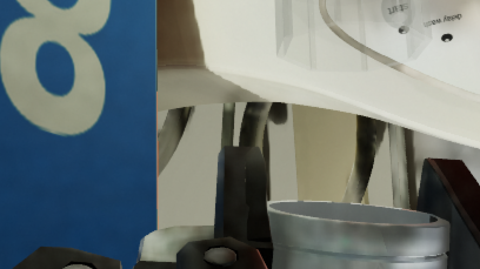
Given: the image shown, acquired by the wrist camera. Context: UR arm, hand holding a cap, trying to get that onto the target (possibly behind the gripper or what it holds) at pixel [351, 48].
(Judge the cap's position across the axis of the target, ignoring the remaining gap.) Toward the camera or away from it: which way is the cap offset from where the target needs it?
Away
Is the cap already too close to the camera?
No
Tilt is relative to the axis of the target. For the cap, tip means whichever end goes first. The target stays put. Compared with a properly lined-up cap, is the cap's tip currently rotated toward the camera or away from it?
The tip is rotated 16° toward the camera.
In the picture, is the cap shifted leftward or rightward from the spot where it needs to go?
It's shifted leftward.
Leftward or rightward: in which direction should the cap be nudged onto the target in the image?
Rightward
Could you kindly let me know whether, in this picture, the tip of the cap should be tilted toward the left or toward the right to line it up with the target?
The tip should be tilted toward the left.
